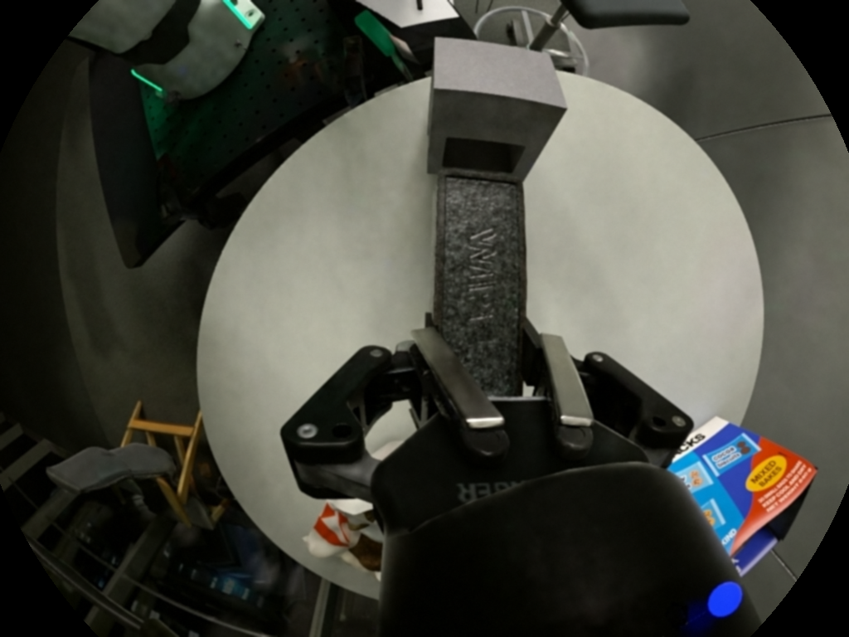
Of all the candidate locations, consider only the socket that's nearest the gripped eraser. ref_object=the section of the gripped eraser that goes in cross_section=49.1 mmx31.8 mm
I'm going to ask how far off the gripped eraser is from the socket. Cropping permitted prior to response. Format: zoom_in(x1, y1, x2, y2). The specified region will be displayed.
zoom_in(240, 80, 650, 490)
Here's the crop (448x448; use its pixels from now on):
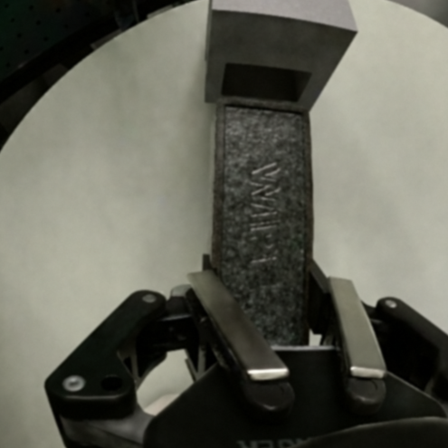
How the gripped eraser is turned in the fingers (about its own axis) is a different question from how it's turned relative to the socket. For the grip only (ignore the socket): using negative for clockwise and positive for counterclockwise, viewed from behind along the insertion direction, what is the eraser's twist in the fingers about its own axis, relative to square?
-2°
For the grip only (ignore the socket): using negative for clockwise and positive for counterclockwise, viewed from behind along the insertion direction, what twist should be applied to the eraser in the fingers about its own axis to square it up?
2°
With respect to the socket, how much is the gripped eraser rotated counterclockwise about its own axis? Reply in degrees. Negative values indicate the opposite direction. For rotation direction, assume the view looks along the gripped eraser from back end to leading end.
-1
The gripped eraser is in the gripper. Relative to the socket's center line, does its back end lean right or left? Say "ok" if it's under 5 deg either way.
ok
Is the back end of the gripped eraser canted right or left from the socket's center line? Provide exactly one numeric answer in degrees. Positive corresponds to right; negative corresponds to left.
-1
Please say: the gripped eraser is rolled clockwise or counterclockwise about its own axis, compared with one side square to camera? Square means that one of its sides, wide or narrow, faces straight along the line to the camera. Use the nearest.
Clockwise
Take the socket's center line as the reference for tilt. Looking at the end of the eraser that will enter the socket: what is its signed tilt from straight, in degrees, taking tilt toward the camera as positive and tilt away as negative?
5°
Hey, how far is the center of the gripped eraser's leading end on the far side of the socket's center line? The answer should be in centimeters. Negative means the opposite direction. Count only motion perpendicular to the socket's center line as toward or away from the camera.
-0.85
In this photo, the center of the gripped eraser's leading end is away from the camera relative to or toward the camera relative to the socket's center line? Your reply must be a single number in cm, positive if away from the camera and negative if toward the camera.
-0.85
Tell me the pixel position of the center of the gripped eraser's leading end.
(257, 113)
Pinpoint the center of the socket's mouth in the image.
(264, 83)
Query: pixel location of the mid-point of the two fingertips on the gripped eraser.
(255, 273)
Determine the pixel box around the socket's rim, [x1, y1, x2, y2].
[220, 62, 313, 102]
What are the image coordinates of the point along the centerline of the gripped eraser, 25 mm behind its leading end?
(258, 155)
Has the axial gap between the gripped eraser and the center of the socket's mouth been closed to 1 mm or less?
No
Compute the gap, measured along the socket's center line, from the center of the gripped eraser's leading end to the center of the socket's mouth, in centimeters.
2.73 cm
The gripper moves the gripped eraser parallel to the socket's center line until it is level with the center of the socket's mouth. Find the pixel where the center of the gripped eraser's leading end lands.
(255, 75)
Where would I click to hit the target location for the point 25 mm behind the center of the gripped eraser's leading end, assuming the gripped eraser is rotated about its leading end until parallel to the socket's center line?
(259, 153)
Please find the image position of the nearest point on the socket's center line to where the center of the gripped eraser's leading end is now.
(267, 121)
